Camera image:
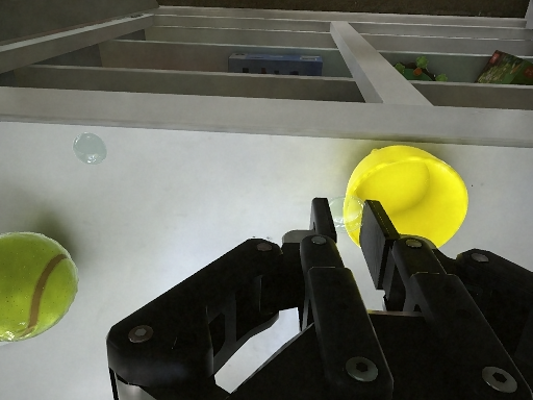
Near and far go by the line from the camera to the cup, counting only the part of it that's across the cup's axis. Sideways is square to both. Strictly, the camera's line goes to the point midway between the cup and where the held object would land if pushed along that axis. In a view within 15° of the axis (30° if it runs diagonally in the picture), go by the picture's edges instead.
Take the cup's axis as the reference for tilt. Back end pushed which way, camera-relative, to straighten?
Toward the camera.
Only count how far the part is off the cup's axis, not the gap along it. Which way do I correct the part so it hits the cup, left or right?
right
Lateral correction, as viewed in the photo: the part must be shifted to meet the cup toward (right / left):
Right
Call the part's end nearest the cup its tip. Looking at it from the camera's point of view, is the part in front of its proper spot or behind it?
front
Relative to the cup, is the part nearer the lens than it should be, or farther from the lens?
Nearer
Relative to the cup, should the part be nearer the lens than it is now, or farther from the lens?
Farther
